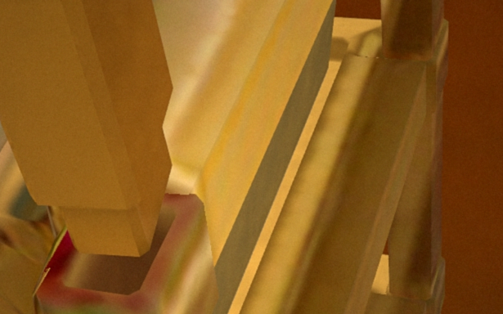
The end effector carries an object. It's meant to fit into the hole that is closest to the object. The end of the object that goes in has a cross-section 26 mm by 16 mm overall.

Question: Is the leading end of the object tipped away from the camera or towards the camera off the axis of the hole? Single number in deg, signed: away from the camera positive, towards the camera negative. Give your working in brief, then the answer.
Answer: If it were straight, the object would be seen about 51° from end-on
It's seen about 42° from end-on
Its upper end leans 51 - 42 = 9° towards the camera, so its leading end points away from the camera
Answer: 9

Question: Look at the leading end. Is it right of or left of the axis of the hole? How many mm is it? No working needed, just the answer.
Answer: right, 2.5 mm

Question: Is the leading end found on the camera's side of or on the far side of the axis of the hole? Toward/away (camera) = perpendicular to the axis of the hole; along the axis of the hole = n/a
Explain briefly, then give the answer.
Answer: Leading end at (123, 204), hole at (120, 245)
Gap along the axis ≈ 5.0 mm
Pushed straight in, it lands at (127, 222)
Its miss has a component of 20.4 px away from the camera
Scale that way ≈ 3.15 px/mm
Offset = 20.4 / 3.15 = 6.5 mm
Answer: far side

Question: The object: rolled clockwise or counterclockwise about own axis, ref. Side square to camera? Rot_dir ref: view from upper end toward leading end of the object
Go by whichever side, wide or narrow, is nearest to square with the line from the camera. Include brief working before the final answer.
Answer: Across its leading end, its midline runs from (87, 202) to (161, 206)
Square to the camera, that would run from (86, 216) to (160, 192)
So it's rolled about 27° clockwise
Answer: clockwise

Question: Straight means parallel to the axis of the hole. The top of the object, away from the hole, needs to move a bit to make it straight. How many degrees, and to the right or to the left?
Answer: 4° to the right

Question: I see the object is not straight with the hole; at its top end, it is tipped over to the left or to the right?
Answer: It is tipped to the left.

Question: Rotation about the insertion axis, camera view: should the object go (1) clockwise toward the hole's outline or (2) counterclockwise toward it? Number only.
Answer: 1
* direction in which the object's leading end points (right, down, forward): [0.17, 0.60, 0.78]
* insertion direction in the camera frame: [0.14, 0.73, 0.67]
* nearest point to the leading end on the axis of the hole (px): (116, 227)
